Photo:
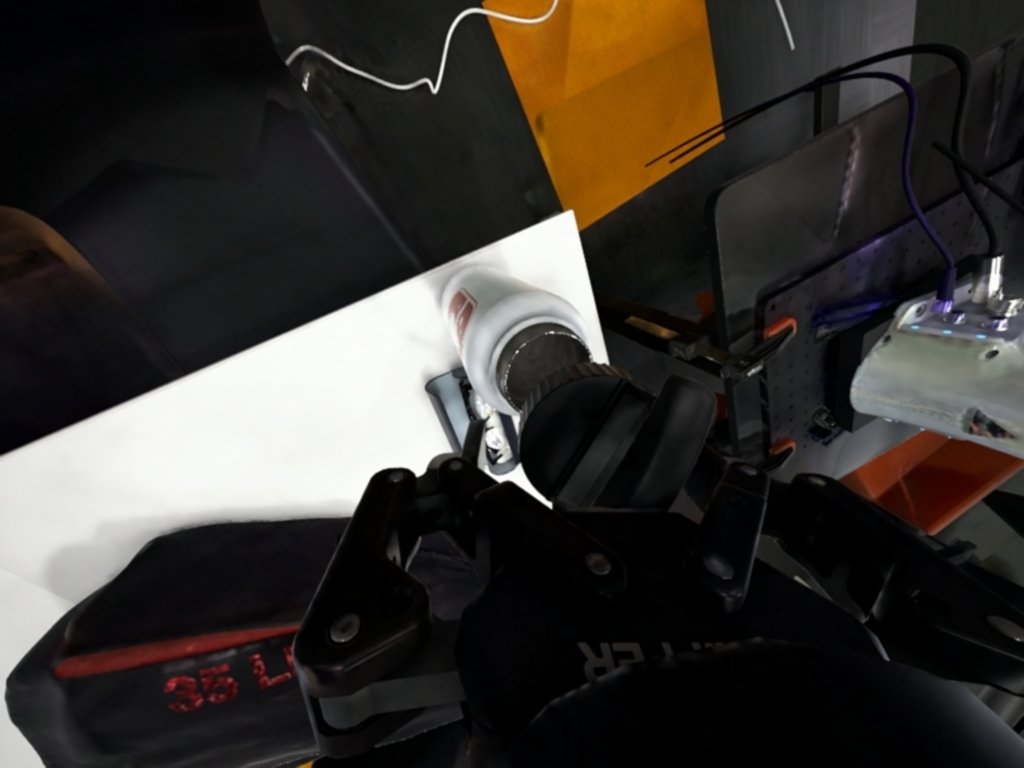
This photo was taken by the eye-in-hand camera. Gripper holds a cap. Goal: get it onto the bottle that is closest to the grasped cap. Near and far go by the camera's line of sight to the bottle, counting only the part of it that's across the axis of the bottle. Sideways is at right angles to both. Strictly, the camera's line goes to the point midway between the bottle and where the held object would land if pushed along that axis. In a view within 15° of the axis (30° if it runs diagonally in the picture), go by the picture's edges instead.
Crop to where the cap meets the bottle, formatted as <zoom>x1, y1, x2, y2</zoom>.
<zoom>410, 270, 700, 560</zoom>
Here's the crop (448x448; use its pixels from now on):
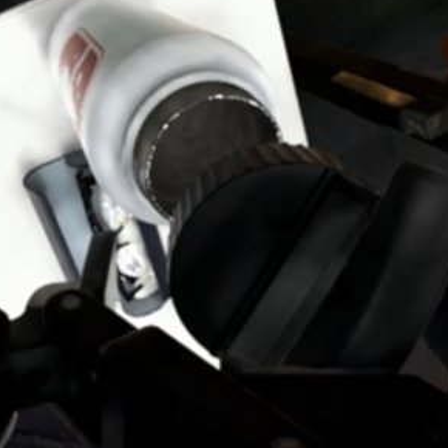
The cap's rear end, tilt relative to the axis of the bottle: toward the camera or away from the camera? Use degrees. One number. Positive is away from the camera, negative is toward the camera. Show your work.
Leading end at (270, 241)
50 mm back along its center line: (316, 335)
If it were straight, that would be at (366, 347)
The difference has a component of 33.8 px toward the camera
At about 2.7 px/mm, that's 33.8 / 2.7 = 12.5 mm
Its rear end leans asin(12.5 / 50) = 14° that way, so its leading end points away from the camera
Answer: -14
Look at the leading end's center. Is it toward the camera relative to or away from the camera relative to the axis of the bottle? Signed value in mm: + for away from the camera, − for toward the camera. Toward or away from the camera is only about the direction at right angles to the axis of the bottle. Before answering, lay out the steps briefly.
Leading end at (270, 241), bottle at (217, 167)
Gap along the axis ≈ 39.7 mm
Pushed straight on, it lands at (224, 189)
Its miss has a component of 21.8 px away from the camera
Scale that way ≈ 2.13 px/mm
Offset = 21.8 / 2.13 = 10.2 mm
Answer: 10.2
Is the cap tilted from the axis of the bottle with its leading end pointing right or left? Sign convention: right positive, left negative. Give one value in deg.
8
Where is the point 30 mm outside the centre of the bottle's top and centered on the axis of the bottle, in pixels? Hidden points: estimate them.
(250, 201)
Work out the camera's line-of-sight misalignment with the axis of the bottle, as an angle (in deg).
32 deg
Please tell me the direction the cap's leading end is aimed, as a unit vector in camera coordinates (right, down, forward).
[0.00, -0.32, 0.95]
